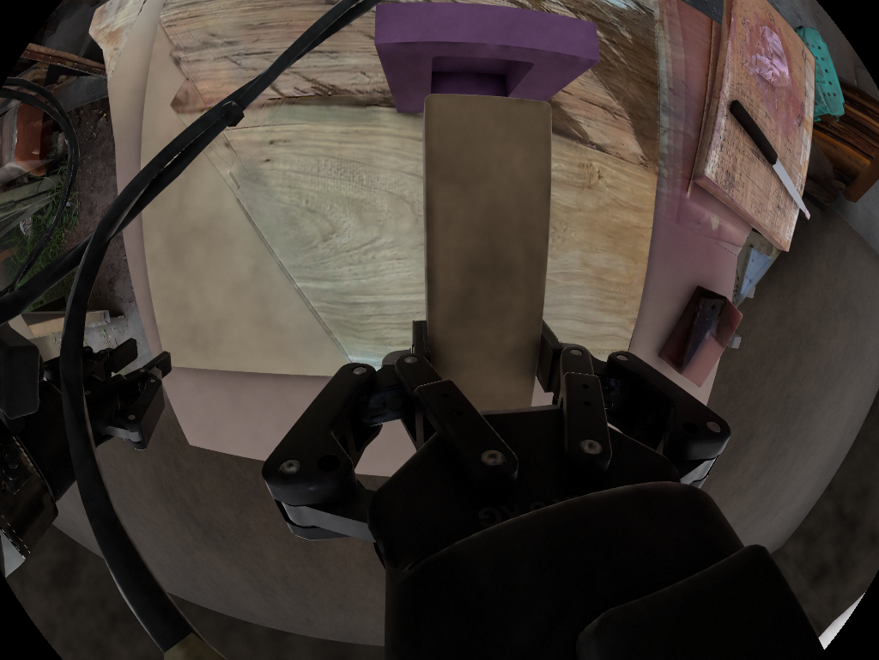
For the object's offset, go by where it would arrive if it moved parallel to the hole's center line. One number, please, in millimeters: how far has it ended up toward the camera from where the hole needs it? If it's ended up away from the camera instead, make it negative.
+34.3 mm

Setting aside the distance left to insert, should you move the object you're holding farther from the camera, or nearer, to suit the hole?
Farther
